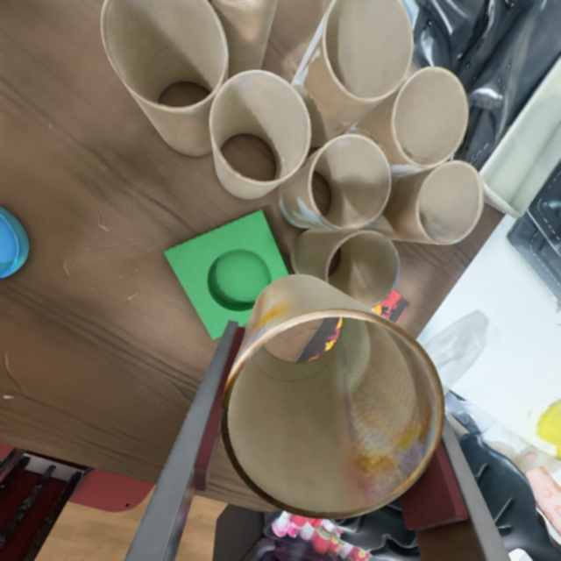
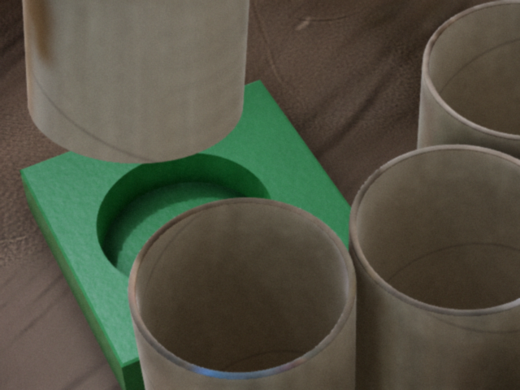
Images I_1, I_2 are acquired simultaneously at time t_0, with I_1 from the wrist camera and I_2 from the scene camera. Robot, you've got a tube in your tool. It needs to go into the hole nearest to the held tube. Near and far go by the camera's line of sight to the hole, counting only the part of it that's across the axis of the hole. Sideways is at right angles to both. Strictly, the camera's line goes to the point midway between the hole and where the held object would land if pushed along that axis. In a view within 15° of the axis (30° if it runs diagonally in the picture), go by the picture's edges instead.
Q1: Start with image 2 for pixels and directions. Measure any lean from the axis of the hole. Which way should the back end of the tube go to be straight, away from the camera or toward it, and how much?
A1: Toward the camera, 11 degrees.

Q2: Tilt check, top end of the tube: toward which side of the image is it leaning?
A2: Right

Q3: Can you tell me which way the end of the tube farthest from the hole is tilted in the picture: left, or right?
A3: Right

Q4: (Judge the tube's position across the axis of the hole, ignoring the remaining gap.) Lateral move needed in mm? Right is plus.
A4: 10 mm

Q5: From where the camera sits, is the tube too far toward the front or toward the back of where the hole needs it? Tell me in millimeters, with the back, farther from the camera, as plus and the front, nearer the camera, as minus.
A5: -31 mm

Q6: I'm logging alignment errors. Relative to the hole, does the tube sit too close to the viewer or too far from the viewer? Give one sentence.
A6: It sits too close to the viewer.

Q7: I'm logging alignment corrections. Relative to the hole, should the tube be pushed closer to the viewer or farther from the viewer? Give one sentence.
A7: It should be pushed farther from the viewer.
